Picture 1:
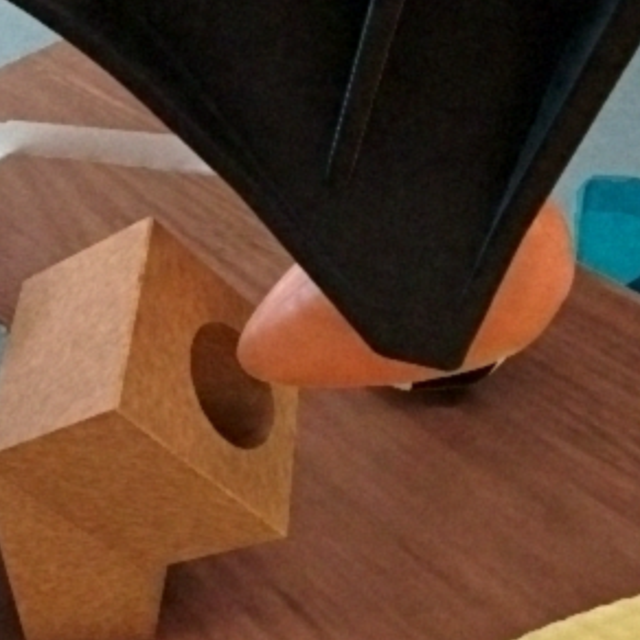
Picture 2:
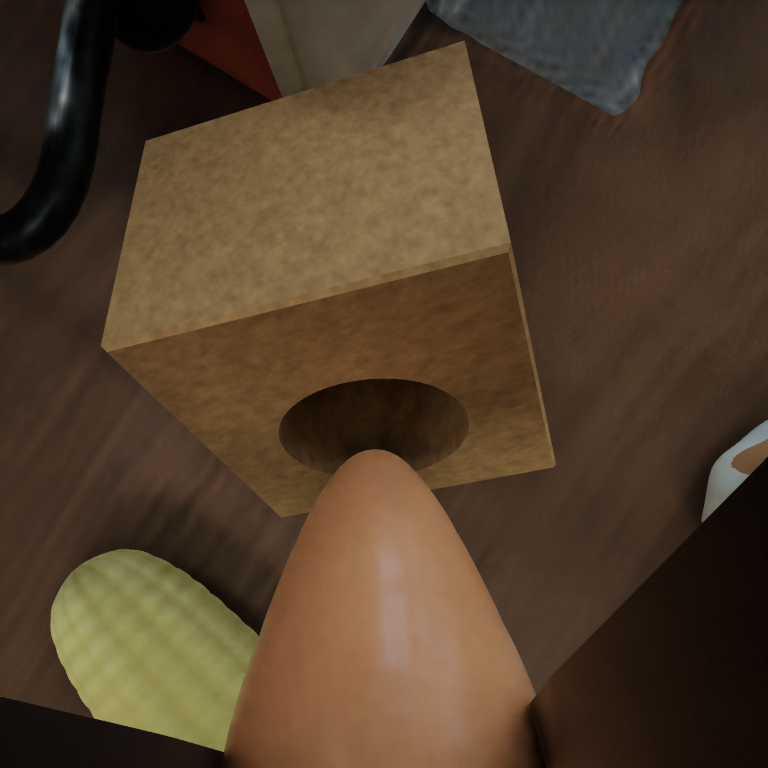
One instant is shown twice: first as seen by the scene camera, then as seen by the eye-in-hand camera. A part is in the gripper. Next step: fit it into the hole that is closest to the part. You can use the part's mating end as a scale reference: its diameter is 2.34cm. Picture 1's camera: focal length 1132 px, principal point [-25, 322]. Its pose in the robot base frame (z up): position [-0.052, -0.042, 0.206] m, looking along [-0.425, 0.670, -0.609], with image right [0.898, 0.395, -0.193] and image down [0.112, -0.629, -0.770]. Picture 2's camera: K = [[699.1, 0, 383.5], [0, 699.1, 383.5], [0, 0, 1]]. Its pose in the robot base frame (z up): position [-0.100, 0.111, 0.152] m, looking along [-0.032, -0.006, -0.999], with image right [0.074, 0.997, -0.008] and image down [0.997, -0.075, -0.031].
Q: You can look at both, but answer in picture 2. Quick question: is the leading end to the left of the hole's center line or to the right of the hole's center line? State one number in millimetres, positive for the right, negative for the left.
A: -0.4

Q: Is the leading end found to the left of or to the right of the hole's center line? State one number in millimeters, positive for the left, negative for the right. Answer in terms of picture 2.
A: +0.4

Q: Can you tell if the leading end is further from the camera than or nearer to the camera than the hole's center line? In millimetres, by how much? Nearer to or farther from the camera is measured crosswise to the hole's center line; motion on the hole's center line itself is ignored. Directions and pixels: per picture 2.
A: nearer, 3.9 mm

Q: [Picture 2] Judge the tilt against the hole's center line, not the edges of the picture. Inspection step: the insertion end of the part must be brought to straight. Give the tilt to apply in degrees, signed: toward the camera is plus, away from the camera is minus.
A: 4°

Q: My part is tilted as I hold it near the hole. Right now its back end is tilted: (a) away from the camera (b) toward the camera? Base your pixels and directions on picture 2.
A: b
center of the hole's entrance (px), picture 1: [233, 384]
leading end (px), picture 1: [244, 361]
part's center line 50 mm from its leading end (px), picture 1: [505, 244]
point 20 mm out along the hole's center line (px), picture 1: [327, 351]
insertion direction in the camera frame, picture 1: [-0.65, 0.32, 0.69]
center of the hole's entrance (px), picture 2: [375, 433]
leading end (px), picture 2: [373, 456]
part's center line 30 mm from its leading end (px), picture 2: [388, 730]
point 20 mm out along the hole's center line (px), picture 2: [384, 587]
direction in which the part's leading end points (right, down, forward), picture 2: [-0.05, -0.78, 0.63]
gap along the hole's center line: 5.4 mm
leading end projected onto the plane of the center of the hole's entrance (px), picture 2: [371, 417]
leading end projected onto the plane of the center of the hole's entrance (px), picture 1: [220, 370]
